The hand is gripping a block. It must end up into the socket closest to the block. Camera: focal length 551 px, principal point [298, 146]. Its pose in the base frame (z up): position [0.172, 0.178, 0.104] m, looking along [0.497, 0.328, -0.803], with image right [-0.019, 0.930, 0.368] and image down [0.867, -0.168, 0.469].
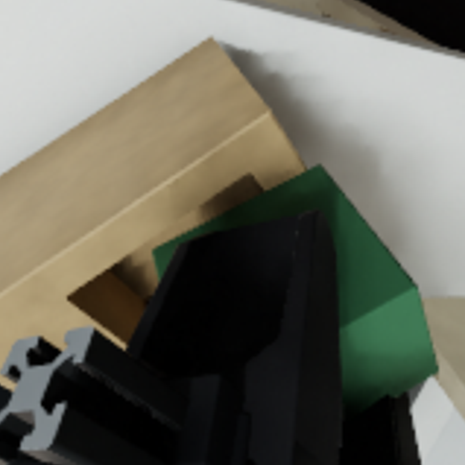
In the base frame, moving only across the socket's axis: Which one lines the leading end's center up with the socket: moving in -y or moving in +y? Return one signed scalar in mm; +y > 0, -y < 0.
-12.6
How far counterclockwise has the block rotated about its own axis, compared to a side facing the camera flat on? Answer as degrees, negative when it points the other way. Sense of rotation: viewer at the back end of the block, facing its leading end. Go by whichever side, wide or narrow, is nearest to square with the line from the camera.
0
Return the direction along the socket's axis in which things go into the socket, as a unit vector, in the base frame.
[0.00, 0.00, -1.00]
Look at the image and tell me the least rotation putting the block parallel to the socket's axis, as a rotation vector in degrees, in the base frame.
[0, -1, 0]
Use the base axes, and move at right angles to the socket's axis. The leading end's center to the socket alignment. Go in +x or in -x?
+x
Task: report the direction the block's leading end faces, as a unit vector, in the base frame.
[-0.01, 0.00, -1.00]
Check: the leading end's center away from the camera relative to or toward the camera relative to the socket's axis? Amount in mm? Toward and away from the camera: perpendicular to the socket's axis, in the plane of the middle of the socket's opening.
2.5 mm toward
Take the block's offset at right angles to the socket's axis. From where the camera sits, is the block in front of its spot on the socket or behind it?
in front
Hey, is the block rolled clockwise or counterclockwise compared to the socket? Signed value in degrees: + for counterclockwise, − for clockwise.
-9
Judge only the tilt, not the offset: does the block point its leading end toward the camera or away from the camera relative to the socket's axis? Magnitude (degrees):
1° toward
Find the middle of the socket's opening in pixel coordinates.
[200, 276]
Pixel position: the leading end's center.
[257, 245]
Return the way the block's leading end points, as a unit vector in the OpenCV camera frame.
[-0.37, -0.48, 0.80]
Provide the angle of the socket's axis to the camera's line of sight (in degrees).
43
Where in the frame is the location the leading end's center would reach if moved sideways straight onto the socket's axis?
[201, 280]
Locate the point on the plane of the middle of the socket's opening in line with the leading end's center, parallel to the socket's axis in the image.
[256, 242]
